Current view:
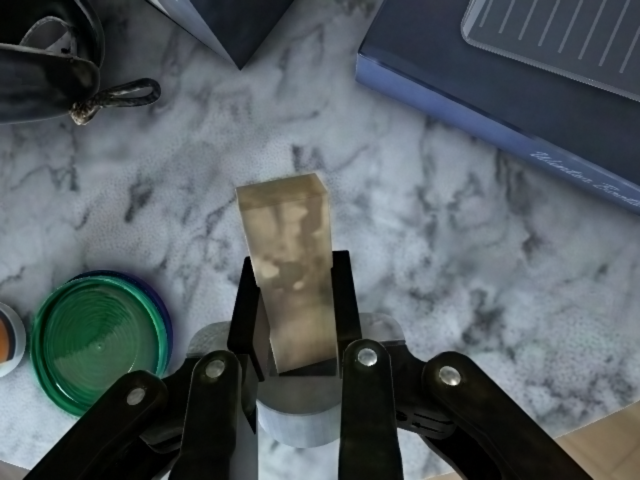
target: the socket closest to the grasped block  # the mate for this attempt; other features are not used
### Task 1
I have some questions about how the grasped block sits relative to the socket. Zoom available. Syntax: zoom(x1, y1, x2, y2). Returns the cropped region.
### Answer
zoom(150, 110, 450, 410)
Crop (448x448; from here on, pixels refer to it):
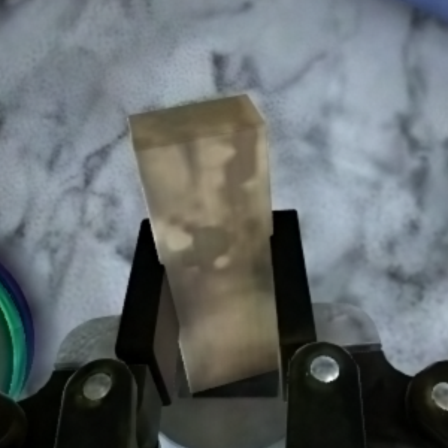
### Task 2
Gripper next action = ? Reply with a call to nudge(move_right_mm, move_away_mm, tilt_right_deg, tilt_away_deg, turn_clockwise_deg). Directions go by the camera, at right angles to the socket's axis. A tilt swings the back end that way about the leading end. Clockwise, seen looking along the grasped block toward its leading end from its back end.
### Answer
nudge(-0.8, -2.9, -1, 5, 19)
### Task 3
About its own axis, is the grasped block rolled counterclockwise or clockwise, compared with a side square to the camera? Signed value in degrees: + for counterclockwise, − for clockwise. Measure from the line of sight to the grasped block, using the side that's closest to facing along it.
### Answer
6
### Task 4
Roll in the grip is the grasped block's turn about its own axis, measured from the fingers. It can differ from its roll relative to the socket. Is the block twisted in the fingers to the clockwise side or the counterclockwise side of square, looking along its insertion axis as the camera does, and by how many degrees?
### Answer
the counterclockwise side, 14 degrees
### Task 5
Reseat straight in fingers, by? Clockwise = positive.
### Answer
+14°
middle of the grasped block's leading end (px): (231, 359)
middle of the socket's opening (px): (230, 372)
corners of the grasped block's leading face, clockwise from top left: (182, 350), (266, 328), (282, 369), (191, 394)
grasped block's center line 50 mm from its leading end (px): (210, 220)
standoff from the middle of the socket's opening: 2 mm
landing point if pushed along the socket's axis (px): (231, 364)
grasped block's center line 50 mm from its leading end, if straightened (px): (205, 209)
